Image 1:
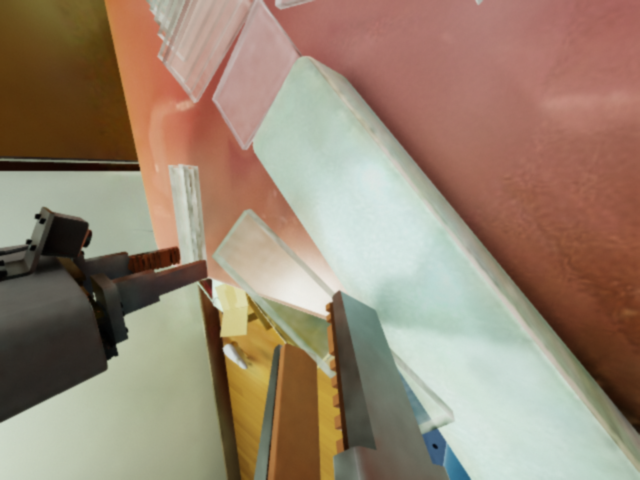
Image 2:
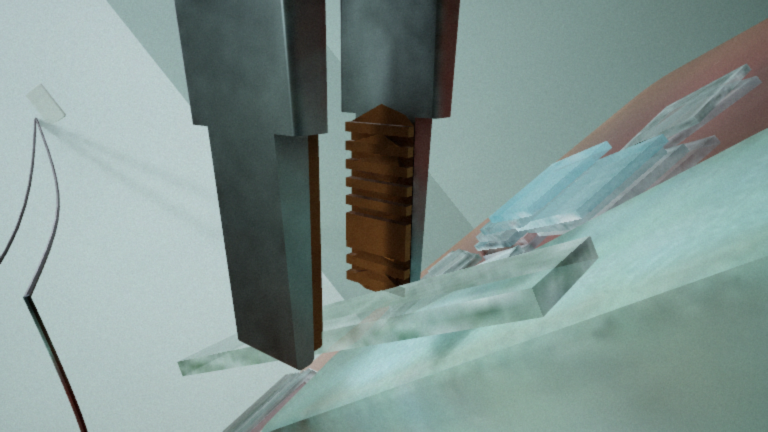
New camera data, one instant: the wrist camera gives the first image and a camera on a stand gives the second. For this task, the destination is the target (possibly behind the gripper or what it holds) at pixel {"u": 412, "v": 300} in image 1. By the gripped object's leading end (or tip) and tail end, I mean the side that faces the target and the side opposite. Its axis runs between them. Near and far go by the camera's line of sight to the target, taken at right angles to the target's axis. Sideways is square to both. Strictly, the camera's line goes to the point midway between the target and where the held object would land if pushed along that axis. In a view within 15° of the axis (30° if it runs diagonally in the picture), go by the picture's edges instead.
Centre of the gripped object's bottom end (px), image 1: (325, 325)
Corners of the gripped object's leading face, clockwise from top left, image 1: (250, 208), (452, 410), (396, 435), (218, 253)
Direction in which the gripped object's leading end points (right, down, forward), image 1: [0.32, -0.27, 0.91]
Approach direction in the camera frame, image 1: [0.59, -0.22, 0.77]
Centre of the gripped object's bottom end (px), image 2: (346, 329)
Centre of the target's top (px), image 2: (478, 305)
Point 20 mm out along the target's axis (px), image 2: (423, 237)
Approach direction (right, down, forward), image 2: [0.62, 0.78, -0.01]
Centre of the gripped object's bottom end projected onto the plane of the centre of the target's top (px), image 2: (395, 391)
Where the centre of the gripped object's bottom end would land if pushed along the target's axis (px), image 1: (347, 306)
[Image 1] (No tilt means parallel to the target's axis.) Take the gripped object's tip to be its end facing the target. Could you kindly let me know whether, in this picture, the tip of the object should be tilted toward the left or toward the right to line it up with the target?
The tip should be tilted toward the right.
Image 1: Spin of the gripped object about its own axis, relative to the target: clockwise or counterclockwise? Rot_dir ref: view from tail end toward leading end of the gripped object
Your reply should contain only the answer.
Counterclockwise
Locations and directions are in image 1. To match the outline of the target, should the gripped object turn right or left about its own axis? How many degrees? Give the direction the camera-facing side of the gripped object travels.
Right, 6 deg
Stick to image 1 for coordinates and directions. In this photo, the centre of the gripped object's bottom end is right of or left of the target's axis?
Left
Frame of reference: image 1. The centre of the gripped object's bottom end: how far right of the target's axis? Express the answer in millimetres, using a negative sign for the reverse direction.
-15
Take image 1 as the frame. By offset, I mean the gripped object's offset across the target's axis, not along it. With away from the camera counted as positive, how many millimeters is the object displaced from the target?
23 mm
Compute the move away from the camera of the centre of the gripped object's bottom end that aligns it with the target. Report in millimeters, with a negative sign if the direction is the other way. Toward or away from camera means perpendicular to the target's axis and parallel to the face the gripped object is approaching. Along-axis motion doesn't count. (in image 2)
10
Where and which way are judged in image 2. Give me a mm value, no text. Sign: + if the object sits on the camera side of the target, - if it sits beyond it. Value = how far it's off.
10
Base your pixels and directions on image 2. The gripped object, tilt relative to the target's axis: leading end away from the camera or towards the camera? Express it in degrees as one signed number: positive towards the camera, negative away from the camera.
-1
